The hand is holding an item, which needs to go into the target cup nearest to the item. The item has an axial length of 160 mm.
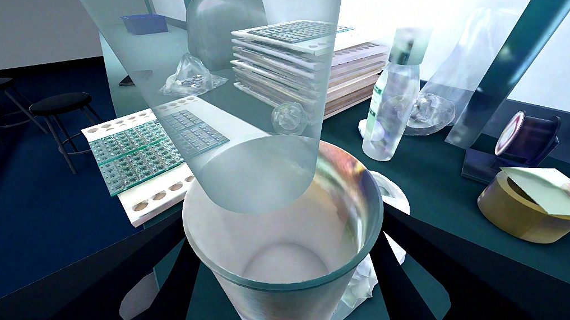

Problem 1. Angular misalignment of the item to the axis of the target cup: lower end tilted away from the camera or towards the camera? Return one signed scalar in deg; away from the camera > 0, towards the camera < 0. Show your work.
If it were straight, the item would be seen about 50° from end-on
It's seen about 46° from end-on
Its back end leans 50 - 46 = 4° towards the camera, so its lower end points away from the camera
So: 4

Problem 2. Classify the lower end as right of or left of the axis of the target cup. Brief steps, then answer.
Lower end at (259, 165), target cup at (282, 185)
Gap along the axis ≈ 7.3 mm
Pushed straight in, it lands at (260, 176)
Its miss has a component of 21.3 px left
Scale that way ≈ 2.11 px/mm
Offset = 21.3 / 2.11 = 10.1 mm
So: Left

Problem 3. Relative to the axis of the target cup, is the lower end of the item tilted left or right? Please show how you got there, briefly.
Lower end at (259, 165)
50 mm back along its center line: (235, 48)
If it were straight, that would be at (243, 45)
The difference has a component of 7.6 px left
At about 3.24 px/mm, that's 7.6 / 3.24 = 2.3 mm
Its back end leans asin(2.3 / 50) = 3° that way, so its lower end points right
So: Right

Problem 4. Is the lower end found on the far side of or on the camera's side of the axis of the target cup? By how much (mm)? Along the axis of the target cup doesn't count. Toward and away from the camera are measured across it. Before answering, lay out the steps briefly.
Lower end at (259, 165), target cup at (282, 185)
Gap along the axis ≈ 7.3 mm
Pushed straight in, it lands at (260, 176)
Its miss has a component of 11.2 px away from the camera
Scale that way ≈ 1.47 px/mm
Offset = 11.2 / 1.47 = 7.6 mm
So: 7.6 mm to the far side

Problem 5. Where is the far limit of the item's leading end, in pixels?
(257, 132)

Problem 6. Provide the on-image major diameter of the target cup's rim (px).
191

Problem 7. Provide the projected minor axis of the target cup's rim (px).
144

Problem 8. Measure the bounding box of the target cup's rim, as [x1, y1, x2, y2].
[187, 137, 379, 281]

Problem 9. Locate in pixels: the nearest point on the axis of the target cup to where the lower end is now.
(282, 174)
